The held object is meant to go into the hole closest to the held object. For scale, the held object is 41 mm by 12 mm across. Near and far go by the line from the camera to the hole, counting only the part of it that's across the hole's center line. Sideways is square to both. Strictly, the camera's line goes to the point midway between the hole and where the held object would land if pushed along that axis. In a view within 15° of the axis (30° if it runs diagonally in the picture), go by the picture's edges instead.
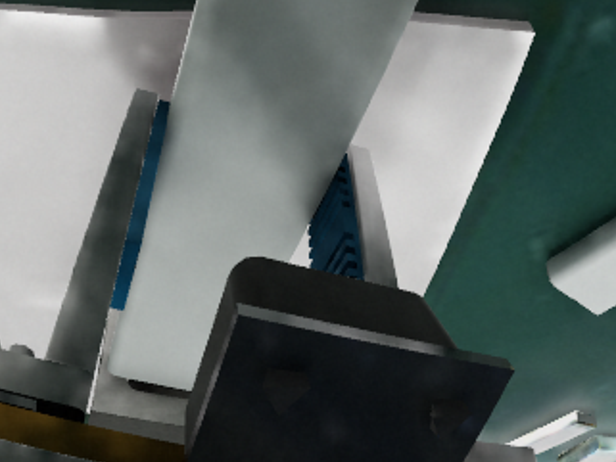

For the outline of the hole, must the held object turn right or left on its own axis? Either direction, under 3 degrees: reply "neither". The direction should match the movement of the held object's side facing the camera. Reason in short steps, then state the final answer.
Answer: Across its leading end, its midline runs from (107, 359) to (220, 381)
Matched to the hole, that would run from (107, 360) to (220, 380)
So it's rolled about 1° left
Final answer: neither
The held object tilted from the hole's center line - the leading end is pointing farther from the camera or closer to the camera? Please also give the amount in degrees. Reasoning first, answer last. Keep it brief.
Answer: If it were straight, the held object would be seen about 26° from end-on
It's seen about 31° from end-on
Its back end leans 31 - 26 = 5° farther from the camera, so its leading end points closer to the camera
Final answer: 5 degrees closer
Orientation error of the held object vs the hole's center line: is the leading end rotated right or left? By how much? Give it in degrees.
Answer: 0 degrees
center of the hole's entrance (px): (186, 382)
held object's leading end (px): (164, 370)
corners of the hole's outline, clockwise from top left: (130, 356), (243, 375), (241, 407), (125, 388)
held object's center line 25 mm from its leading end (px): (179, 333)
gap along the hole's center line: 3.4 mm
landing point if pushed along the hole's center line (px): (162, 374)
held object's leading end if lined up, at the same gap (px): (187, 378)
